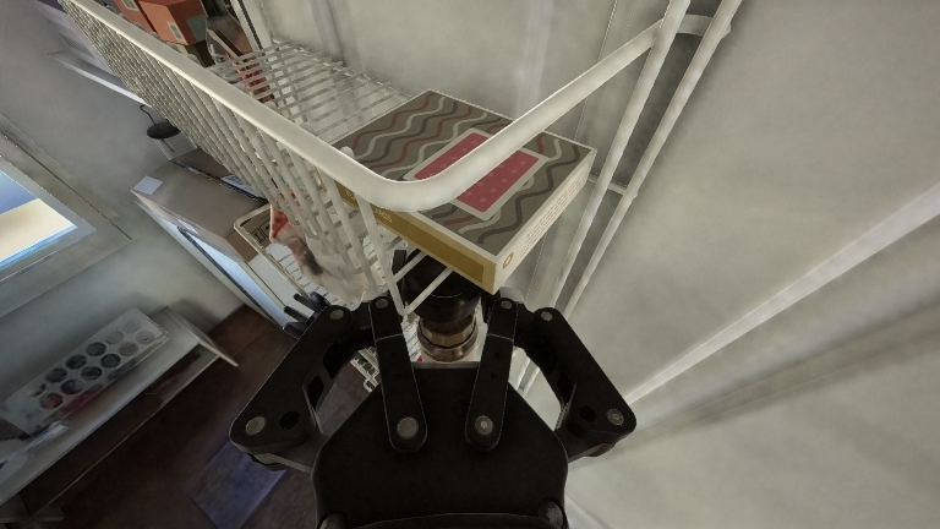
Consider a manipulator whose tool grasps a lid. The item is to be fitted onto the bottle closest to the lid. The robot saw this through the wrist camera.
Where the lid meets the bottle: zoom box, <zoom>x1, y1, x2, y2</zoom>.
<zoom>370, 230, 510, 370</zoom>
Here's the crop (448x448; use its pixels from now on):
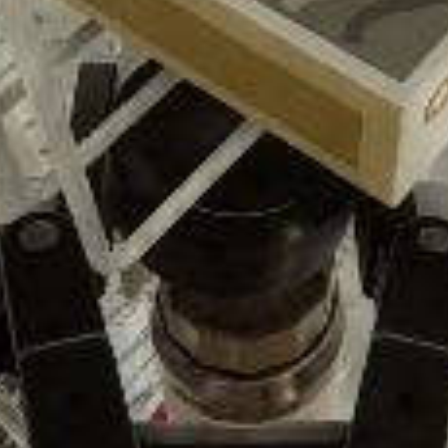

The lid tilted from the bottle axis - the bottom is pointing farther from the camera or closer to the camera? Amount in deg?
1 degree farther

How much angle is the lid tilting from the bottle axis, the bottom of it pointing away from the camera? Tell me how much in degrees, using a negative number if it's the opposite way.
1

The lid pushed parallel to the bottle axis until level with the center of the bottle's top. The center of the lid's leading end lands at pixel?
(239, 278)

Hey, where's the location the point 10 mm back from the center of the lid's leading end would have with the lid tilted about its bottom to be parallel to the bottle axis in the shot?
(229, 157)

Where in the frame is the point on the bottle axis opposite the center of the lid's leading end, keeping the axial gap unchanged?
(238, 167)

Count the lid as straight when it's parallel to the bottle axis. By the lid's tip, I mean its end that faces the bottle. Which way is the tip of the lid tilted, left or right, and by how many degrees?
Left, 4 degrees

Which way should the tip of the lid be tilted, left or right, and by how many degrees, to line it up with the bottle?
Right, 4 degrees

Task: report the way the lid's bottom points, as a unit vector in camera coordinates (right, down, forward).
[-0.10, 0.61, 0.78]

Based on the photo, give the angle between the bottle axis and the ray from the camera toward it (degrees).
30

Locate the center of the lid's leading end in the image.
(232, 189)

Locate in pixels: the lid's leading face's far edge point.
(225, 94)

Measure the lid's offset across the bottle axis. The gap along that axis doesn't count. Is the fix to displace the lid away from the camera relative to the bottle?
Yes

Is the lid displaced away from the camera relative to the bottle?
No

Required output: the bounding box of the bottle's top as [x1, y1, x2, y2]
[154, 181, 334, 340]

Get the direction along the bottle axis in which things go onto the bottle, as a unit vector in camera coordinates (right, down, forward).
[-0.02, 0.62, 0.79]

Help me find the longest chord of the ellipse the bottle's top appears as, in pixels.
180

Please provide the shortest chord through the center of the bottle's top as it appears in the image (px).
158

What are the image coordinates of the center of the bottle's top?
(245, 257)
